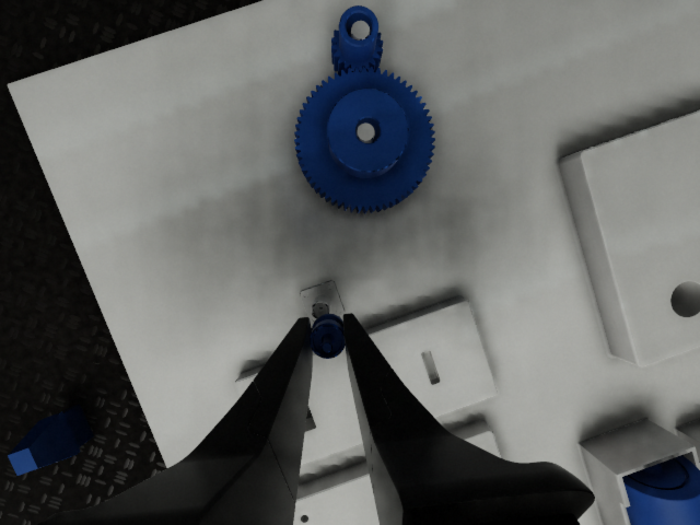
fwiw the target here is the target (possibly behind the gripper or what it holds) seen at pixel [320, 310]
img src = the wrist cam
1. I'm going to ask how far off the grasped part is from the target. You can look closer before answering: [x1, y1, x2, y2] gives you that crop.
[280, 270, 390, 380]
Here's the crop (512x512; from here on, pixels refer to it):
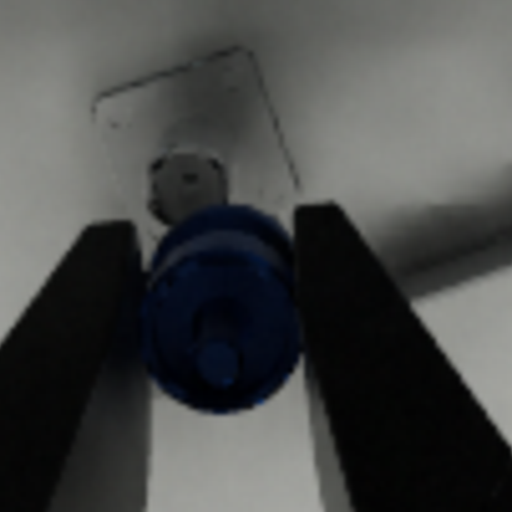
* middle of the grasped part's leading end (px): x=227, y=281
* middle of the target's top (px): x=186, y=187
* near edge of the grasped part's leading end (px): x=242, y=203
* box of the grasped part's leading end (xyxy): [147, 201, 306, 360]
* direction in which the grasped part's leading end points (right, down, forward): [-0.05, -0.03, 1.00]
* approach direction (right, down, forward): [-0.04, -0.06, 1.00]
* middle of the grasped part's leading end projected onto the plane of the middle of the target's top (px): x=227, y=278
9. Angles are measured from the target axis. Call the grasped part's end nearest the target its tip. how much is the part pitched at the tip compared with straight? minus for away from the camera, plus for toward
-2°
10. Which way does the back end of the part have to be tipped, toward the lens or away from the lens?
Away from the lens
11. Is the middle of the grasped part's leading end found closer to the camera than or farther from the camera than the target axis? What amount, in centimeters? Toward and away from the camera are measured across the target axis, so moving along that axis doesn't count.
farther, 0.8 cm
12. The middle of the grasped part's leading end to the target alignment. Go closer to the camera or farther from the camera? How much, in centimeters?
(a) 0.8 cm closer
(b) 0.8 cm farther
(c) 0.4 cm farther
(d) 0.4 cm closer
a
